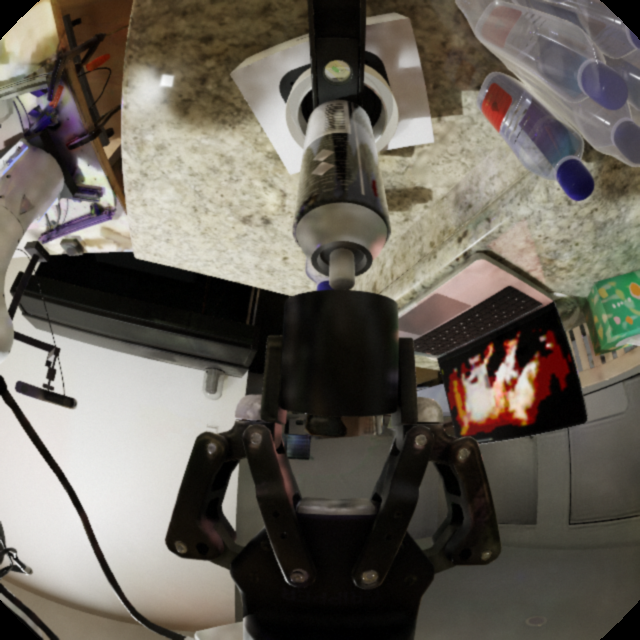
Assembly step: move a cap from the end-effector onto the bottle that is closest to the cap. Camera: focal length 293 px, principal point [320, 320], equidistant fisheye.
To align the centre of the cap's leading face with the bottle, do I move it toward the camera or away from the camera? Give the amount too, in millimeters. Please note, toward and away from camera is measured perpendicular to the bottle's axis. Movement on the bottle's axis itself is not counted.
toward, 4 mm
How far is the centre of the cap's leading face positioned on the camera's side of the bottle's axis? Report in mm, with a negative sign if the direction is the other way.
-4
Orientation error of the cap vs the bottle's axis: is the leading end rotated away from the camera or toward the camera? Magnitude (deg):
toward, 14°
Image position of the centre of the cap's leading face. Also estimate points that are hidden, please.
[341, 306]
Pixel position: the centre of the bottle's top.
[341, 285]
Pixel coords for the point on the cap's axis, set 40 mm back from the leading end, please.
[338, 395]
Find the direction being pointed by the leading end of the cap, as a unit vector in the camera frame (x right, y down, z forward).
[0.04, -0.98, 0.20]
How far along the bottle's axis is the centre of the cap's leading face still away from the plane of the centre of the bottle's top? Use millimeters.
9 mm
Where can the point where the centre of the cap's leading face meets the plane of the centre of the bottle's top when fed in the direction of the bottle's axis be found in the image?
[341, 289]
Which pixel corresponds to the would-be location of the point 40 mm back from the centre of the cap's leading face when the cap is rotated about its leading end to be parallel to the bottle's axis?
[340, 393]
